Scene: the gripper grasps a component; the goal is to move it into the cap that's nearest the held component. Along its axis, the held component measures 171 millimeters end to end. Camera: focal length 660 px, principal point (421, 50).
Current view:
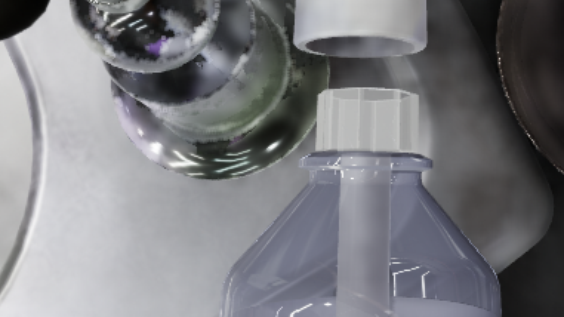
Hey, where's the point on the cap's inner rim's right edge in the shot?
(415, 48)
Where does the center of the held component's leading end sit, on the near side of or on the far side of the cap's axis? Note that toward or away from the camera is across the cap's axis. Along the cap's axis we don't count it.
Far side
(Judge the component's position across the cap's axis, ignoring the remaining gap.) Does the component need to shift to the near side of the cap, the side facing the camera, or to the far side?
near
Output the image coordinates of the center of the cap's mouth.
(360, 47)
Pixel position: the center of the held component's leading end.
(368, 95)
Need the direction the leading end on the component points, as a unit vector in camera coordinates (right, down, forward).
[0.01, -0.98, 0.21]
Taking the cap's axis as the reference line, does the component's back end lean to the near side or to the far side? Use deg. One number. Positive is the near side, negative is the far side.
1
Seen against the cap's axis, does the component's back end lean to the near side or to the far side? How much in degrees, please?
Near side, 1 degree
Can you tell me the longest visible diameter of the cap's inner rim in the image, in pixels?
110 px
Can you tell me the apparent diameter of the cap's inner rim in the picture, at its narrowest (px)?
21 px
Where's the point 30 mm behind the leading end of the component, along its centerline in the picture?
(363, 265)
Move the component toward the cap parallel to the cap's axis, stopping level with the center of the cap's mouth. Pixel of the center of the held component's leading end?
(368, 50)
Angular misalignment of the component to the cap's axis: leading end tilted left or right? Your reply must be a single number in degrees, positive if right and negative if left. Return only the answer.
1
